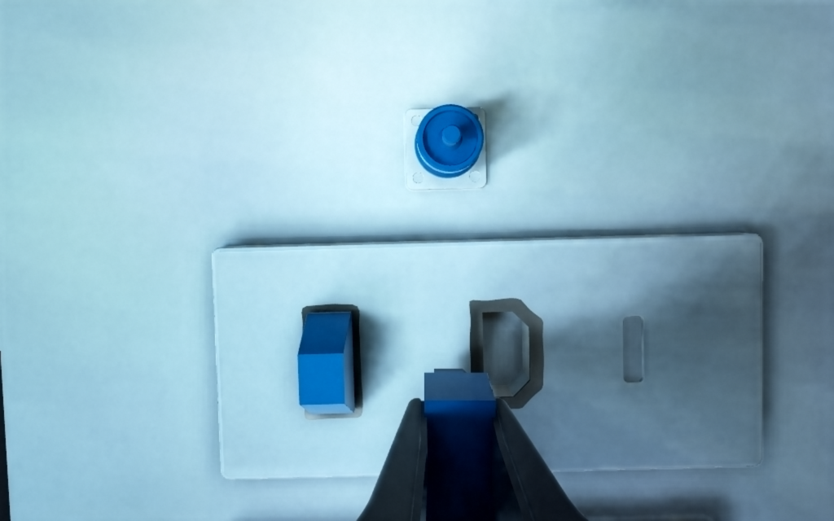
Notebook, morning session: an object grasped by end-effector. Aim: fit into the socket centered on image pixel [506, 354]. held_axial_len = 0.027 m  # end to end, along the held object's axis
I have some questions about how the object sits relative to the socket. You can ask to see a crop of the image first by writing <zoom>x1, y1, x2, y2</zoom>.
<zoom>280, 211, 590, 521</zoom>
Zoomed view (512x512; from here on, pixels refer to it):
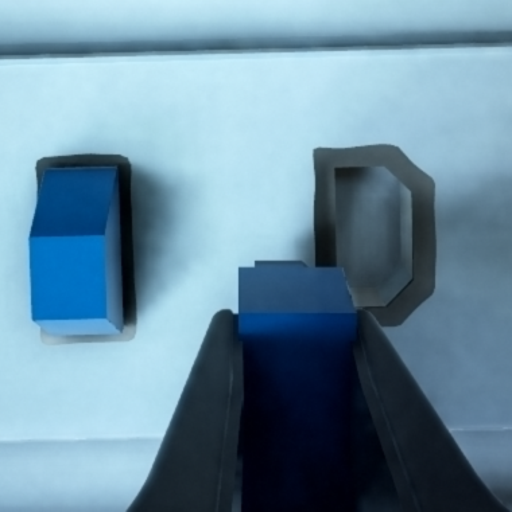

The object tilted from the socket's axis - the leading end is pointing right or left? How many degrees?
Right, 1°

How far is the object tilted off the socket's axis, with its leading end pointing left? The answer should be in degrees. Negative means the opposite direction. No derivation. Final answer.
-1

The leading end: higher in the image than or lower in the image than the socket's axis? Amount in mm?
Lower, 9.3 mm

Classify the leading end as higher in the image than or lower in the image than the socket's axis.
Lower

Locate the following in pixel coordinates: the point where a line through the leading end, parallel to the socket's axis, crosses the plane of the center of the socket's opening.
(283, 309)

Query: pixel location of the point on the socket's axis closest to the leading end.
(383, 250)

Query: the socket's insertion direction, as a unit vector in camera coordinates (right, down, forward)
[0.00, -0.06, 1.00]

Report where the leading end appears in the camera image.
(286, 326)

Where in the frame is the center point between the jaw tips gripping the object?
(284, 329)

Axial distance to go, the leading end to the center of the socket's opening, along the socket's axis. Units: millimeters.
Unclear when looking along the axis: roughly 1 to 17 mm. A side view would help.

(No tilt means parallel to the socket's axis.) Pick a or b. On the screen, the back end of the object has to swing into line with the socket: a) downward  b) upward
b

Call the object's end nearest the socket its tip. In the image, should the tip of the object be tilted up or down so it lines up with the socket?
down

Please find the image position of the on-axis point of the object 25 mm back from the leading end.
(295, 407)

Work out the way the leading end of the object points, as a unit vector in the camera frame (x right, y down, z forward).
[0.01, -0.13, 0.99]

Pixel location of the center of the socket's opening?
(374, 237)
